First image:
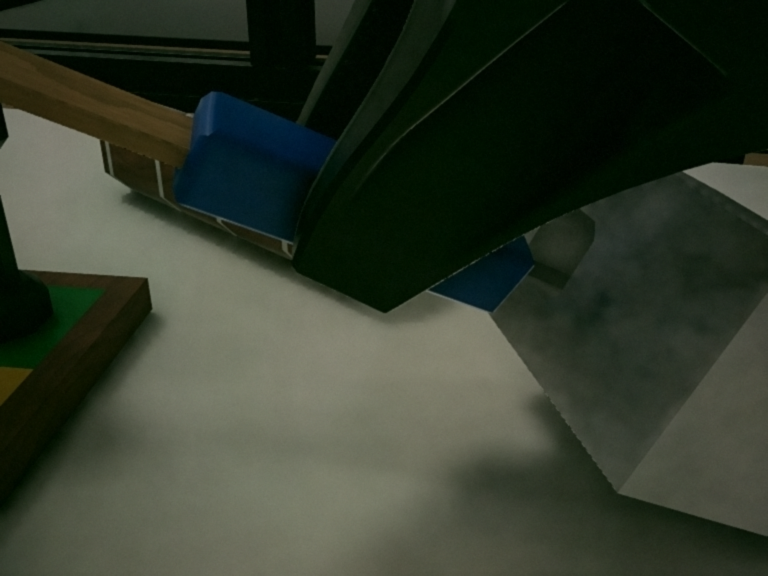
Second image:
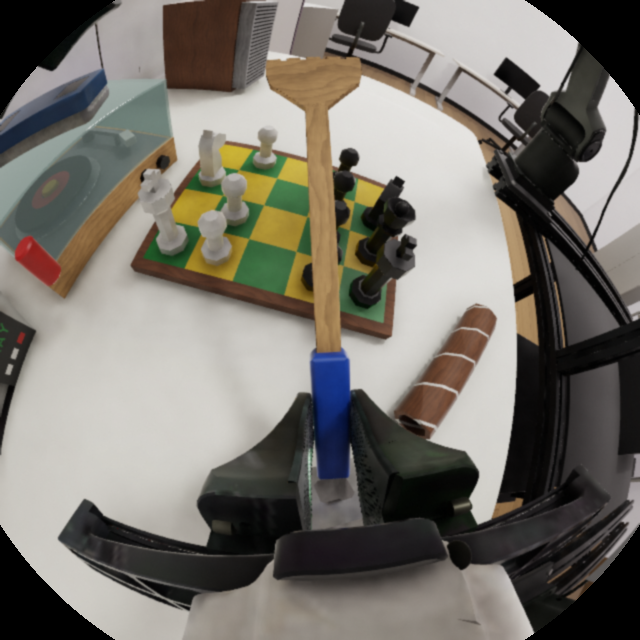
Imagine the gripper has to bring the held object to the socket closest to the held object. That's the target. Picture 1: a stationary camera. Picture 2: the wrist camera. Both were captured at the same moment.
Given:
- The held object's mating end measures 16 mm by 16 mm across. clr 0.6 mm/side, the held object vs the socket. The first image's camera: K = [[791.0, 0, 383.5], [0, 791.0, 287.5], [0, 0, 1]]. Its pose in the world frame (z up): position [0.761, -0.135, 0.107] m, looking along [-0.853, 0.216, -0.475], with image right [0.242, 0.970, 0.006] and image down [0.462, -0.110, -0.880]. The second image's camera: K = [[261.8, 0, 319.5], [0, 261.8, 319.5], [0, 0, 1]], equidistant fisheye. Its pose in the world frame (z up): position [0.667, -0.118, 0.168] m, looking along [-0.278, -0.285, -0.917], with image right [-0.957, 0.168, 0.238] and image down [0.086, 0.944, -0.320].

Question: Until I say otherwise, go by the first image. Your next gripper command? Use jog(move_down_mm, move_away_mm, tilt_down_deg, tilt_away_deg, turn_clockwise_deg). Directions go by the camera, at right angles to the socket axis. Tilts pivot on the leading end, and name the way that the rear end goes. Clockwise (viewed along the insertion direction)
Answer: jog(-7.0, -4.1, -1, 0, -16)

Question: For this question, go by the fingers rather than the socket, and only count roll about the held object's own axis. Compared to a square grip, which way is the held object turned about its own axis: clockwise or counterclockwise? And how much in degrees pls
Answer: 0°
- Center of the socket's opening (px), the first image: x=556, y=248
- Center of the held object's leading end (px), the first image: x=509, y=267
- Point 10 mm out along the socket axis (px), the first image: x=515, y=229
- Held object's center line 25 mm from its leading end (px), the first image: x=399, y=225
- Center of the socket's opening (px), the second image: x=333, y=489
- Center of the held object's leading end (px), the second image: x=333, y=471
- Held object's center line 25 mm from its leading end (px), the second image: x=331, y=432
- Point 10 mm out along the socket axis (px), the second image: x=333, y=475
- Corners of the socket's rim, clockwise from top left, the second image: x=312, y=482, x=344, y=474, x=357, y=496, x=322, y=505
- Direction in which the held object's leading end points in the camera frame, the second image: [0.05, 0.99, 0.16]
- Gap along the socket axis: 5.1 mm
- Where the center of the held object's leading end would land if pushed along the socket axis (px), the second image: x=333, y=478
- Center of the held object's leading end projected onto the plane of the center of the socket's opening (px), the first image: x=530, y=276

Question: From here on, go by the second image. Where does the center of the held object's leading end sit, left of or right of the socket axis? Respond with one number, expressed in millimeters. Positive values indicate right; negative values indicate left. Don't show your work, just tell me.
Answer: -0.3

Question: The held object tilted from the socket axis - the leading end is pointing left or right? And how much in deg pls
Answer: 1° right

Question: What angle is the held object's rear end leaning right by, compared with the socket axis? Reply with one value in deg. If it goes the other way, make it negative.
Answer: -1
